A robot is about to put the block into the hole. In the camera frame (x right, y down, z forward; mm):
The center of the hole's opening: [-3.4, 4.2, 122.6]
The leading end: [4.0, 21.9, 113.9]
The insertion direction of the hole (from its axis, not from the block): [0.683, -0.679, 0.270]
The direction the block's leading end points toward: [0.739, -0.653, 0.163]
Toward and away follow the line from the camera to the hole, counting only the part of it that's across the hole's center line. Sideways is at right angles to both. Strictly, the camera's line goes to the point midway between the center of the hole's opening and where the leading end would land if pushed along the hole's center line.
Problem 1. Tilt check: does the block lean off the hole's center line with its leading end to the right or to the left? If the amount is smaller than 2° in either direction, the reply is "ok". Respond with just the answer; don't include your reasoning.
right
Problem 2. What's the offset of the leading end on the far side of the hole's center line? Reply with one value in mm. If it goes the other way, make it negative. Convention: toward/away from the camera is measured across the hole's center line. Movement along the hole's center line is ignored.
-5.0
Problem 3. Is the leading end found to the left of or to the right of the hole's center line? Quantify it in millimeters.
right, 18.2 mm
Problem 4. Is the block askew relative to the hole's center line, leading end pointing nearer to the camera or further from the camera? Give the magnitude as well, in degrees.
nearer, 6°
